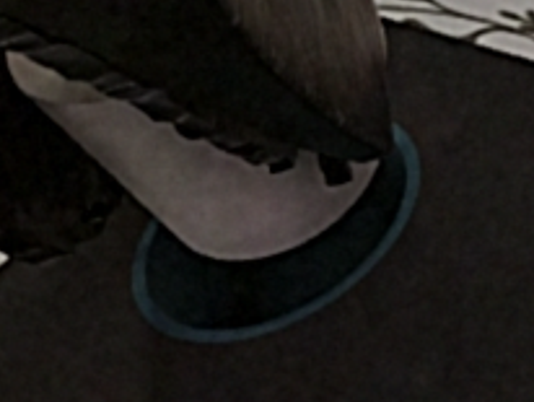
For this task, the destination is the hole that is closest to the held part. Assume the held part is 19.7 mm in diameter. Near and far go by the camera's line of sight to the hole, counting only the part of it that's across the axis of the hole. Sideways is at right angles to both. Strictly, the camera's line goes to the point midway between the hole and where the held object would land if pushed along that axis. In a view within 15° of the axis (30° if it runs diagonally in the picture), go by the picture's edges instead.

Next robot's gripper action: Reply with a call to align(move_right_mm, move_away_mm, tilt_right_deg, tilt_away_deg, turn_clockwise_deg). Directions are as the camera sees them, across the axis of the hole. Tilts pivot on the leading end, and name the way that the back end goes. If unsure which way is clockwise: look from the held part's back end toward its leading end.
align(-2.7, -3.6, 3, 7, 0)
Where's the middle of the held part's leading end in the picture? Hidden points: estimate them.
[276, 163]
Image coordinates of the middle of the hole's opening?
[276, 216]
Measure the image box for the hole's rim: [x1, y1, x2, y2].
[144, 117, 406, 330]
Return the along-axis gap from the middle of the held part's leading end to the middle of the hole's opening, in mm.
1.9 mm
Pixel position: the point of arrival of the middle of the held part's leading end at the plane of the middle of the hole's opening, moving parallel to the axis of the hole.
[287, 178]
